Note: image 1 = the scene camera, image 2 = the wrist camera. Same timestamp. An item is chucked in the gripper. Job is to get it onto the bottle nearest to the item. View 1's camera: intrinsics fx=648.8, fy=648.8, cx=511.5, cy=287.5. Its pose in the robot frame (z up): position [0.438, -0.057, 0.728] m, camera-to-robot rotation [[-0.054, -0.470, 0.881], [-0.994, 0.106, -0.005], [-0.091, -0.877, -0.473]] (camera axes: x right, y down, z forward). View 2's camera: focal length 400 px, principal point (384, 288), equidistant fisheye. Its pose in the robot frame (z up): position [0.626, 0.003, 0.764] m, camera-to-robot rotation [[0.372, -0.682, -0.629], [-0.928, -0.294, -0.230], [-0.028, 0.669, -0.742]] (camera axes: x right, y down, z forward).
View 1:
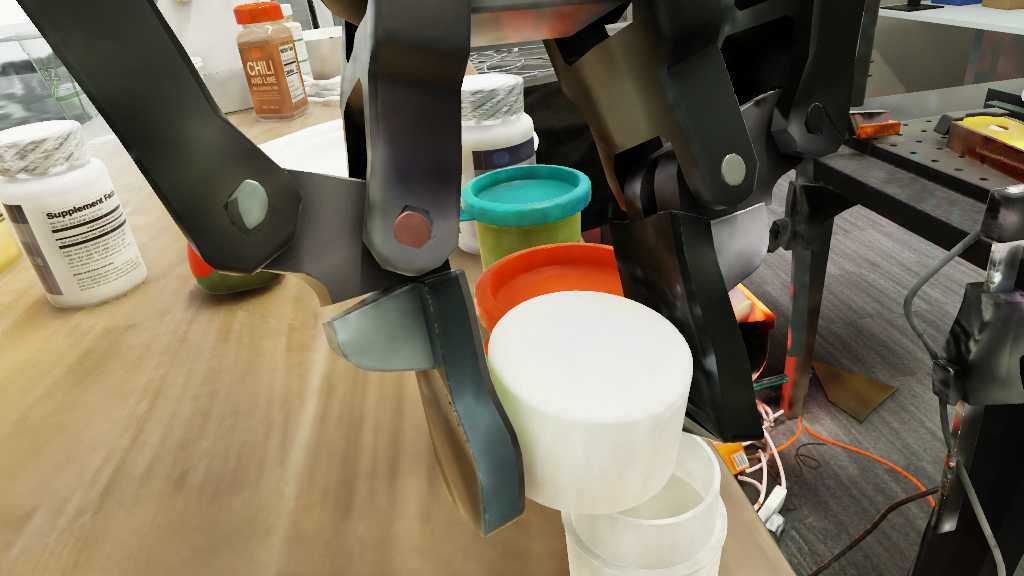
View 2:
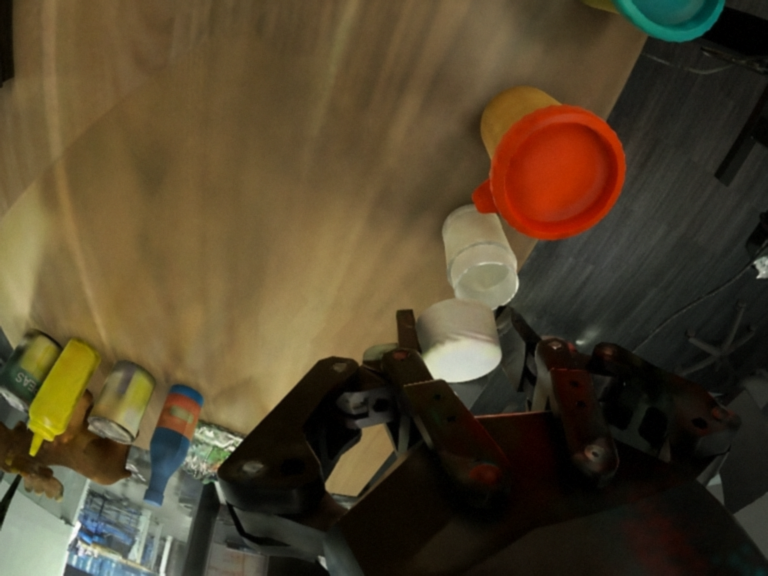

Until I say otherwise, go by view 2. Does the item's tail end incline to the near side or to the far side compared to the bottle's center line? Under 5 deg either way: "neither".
Far side
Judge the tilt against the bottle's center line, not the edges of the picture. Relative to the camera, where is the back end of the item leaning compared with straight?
Away from the camera
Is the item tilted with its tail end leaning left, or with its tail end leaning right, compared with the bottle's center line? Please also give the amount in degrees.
Right, 1 deg
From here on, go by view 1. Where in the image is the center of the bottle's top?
(643, 464)
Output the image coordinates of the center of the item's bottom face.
(580, 434)
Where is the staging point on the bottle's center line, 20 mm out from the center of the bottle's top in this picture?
(643, 383)
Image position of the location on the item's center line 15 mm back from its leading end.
(587, 368)
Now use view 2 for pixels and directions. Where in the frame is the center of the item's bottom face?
(455, 322)
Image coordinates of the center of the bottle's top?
(486, 288)
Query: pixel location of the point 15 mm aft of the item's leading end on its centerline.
(460, 353)
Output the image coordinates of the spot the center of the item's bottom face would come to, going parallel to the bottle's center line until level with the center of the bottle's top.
(451, 293)
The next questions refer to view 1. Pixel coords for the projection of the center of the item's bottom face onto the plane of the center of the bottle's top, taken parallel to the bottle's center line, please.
(584, 507)
